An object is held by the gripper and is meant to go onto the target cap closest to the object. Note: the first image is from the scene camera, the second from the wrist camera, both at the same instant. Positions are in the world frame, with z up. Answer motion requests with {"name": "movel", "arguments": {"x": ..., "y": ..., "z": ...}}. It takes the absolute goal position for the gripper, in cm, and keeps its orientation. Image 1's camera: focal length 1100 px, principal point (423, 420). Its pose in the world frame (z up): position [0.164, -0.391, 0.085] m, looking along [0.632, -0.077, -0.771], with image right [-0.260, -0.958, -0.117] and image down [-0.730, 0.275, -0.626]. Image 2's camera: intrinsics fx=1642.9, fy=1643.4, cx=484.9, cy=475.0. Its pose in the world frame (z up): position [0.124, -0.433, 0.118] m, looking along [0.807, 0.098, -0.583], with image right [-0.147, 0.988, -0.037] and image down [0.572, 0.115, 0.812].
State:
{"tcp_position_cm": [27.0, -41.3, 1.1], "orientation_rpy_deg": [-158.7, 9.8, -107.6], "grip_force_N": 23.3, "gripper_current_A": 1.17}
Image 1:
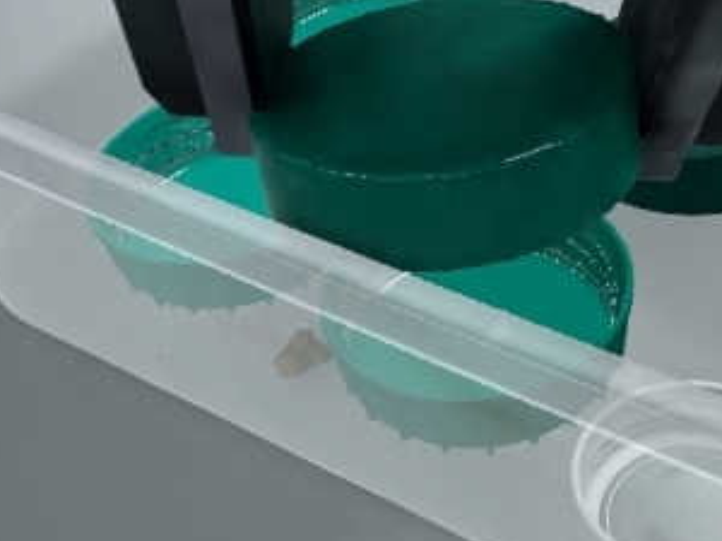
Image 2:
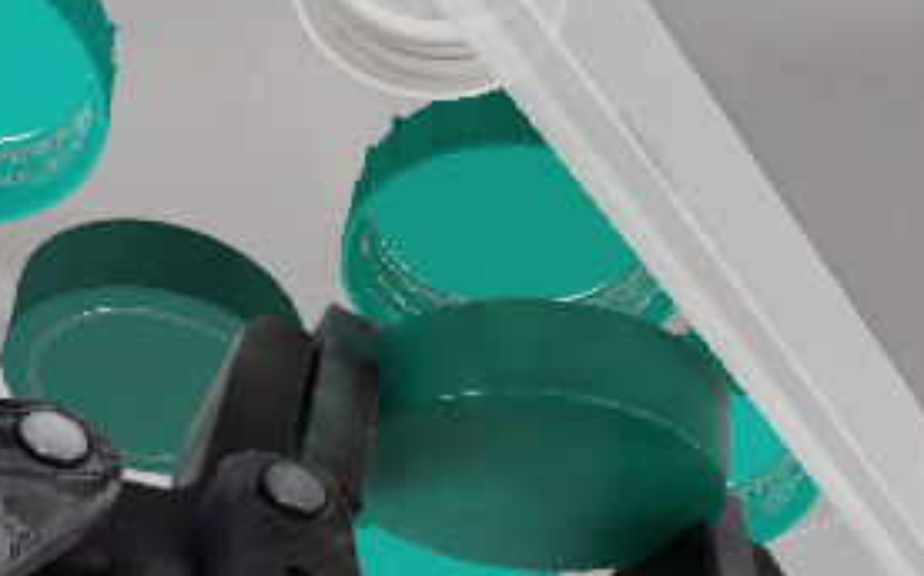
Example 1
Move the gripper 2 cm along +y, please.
{"name": "movel", "arguments": {"x": 27.0, "y": -39.3, "z": 1.1}}
